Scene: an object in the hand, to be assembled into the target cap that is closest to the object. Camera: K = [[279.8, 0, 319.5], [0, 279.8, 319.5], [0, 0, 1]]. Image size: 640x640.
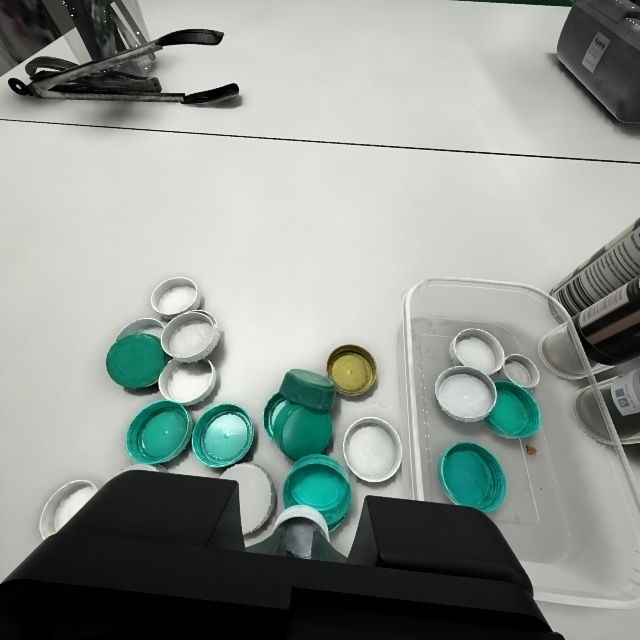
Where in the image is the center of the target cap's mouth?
(316, 495)

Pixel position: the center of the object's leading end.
(301, 529)

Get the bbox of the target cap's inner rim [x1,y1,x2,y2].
[284, 464, 349, 526]

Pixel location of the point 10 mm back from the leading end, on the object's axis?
(299, 545)

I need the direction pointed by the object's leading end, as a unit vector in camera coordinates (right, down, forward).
[0.04, 0.02, 1.00]

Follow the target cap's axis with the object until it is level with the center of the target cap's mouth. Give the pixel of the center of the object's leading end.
(307, 490)

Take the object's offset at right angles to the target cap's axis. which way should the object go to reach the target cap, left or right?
right

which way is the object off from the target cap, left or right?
left

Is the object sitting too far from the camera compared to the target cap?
No

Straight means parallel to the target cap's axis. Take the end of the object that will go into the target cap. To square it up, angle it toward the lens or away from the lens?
Toward the lens

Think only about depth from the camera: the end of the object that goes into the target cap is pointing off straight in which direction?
Away from the camera

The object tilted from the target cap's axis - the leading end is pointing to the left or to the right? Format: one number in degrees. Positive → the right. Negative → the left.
0

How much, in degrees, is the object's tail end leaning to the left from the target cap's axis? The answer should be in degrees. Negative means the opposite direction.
0
